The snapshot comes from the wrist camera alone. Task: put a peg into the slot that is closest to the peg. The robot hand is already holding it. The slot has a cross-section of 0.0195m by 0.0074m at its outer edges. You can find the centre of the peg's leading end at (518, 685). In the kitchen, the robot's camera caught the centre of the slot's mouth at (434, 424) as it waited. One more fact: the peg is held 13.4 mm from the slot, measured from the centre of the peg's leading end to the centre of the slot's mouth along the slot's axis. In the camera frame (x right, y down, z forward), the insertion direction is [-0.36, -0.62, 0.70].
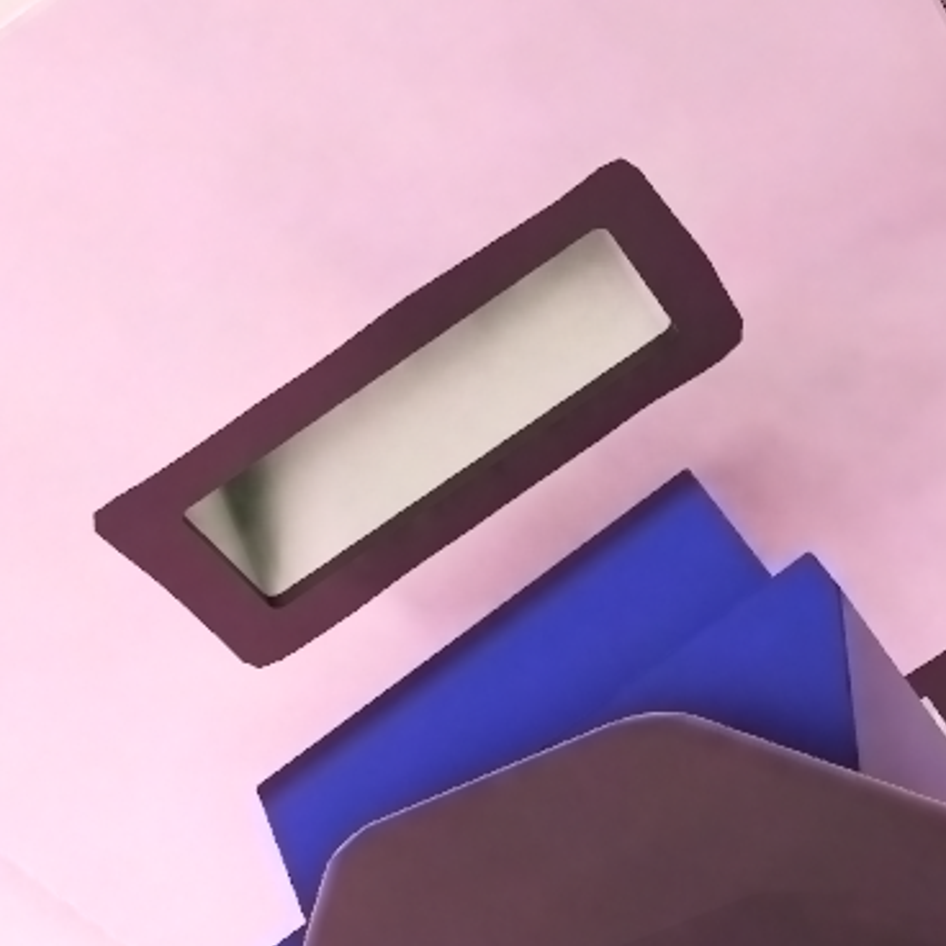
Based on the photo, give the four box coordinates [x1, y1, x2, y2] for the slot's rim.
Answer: [174, 220, 685, 614]

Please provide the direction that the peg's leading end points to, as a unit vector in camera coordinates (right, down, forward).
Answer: [-0.29, -0.43, 0.86]

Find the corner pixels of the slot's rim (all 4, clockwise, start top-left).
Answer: (174, 516), (603, 220), (685, 335), (275, 614)

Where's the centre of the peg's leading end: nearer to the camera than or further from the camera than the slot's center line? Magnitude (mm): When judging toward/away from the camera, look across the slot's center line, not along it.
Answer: 0.0 mm

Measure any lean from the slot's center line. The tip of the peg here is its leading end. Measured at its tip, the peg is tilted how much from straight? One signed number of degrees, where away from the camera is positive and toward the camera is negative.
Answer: +15°

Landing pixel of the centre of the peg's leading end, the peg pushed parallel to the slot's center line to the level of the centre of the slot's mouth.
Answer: (395, 444)

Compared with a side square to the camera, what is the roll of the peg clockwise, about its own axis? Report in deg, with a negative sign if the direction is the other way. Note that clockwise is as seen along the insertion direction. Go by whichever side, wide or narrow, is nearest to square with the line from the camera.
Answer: -8

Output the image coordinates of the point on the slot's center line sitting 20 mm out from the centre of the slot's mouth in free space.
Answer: (633, 799)

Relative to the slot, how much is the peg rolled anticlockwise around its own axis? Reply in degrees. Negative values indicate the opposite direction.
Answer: 0
